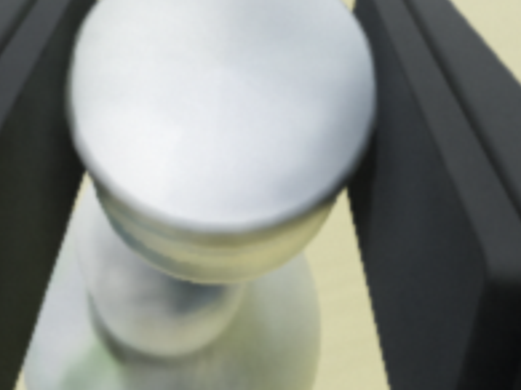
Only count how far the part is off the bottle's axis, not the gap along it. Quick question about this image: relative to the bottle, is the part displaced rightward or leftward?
It's displaced rightward.
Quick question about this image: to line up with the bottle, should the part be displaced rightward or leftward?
It should be displaced leftward.
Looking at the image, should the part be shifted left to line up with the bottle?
Yes
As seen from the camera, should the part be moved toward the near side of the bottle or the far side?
far
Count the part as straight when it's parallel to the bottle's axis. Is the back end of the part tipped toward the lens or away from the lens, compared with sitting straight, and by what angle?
Toward the lens, 4.6°
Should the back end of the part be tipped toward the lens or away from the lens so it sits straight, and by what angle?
Away from the lens, 4.6°
